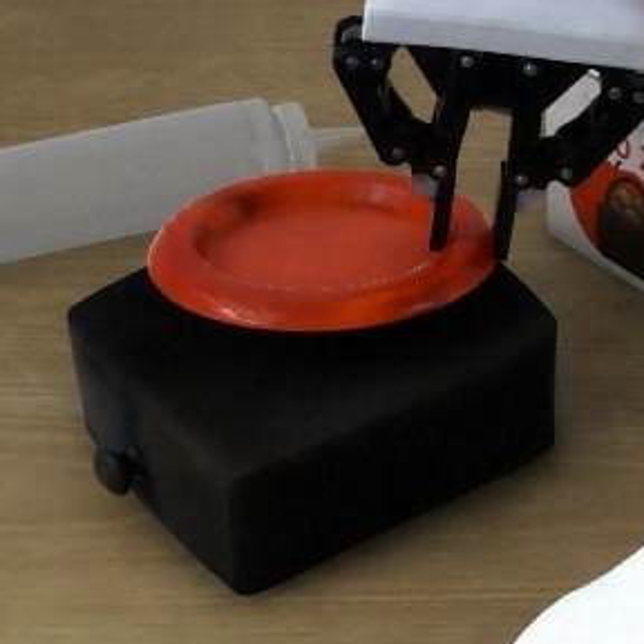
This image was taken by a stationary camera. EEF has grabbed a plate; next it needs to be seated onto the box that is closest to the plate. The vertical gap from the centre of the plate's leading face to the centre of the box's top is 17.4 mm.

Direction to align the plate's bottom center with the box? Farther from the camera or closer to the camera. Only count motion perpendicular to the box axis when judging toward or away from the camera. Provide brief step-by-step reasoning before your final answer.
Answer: Bottom at x=323, y=256, box at x=312, y=315
Gap along the axis ≈ 17.4 mm
Pushed straight on, it lands at x=325, y=288
Its miss has a component of 26.0 px farther from the camera
Scale that way ≈ 1.5 px/mm
Offset = 26.0 / 1.5 = 17.3 mm
Answer: Closer

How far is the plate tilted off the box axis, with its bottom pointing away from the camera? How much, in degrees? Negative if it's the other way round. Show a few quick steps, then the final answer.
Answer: Bottom at x=323, y=256
10 mm back along its center line: x=322, y=234
If it were straight, that would be at x=322, y=237
The difference has a component of 3.3 px farther from the camera
At about 1.48 px/mm, that's 3.3 / 1.48 = 2.2 mm
Its upper end leans asin(2.2 / 10) = 13° that way, so its bottom points closer to the camera
Answer: -13

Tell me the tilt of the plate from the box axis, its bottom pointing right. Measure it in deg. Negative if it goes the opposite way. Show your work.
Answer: Bottom at x=323, y=256
10 mm back along its center line: x=322, y=234
If it were straight, that would be at x=322, y=237
The difference has a component of 0.2 px right
At about 2.38 px/mm, that's 0.2 / 2.38 = 0.1 mm
Its upper end leans asin(0.1 / 10) = 1° that way, so its bottom points left
Answer: -1

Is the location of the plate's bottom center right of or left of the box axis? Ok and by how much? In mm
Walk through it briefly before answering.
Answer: Bottom at x=323, y=256, box at x=312, y=315
Gap along the axis ≈ 17.4 mm
Pushed straight on, it lands at x=325, y=288
Its miss has a component of 14.8 px right
Scale that way ≈ 2.37 px/mm
Offset = 14.8 / 2.37 = 6.2 mm
Answer: 6.2 mm right

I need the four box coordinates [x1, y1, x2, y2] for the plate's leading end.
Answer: [149, 183, 498, 334]

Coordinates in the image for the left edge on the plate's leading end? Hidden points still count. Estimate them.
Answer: x=148, y=265

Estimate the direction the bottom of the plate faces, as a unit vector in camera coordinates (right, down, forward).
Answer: [0.04, 0.88, 0.46]

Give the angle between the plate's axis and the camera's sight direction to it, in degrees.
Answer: 65

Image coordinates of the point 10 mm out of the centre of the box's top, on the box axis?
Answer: x=311, y=296
